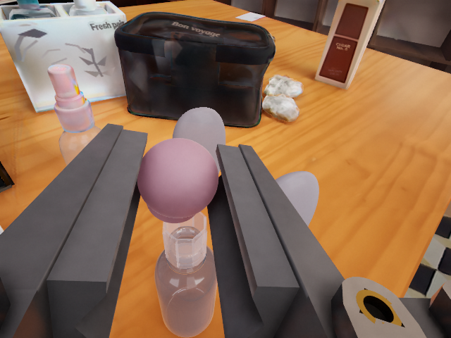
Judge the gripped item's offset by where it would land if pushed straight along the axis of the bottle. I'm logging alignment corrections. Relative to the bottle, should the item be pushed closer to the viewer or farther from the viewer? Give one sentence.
It should be pushed farther from the viewer.
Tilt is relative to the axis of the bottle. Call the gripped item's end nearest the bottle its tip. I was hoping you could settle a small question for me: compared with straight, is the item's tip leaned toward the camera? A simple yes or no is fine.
No
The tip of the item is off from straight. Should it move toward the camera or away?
toward
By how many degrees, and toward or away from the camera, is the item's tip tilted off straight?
11 degrees, away from the camera.
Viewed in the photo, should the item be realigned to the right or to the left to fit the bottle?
Right
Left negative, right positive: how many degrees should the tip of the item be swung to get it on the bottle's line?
9°
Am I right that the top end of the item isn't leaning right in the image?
No
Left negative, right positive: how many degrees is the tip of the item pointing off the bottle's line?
-9°
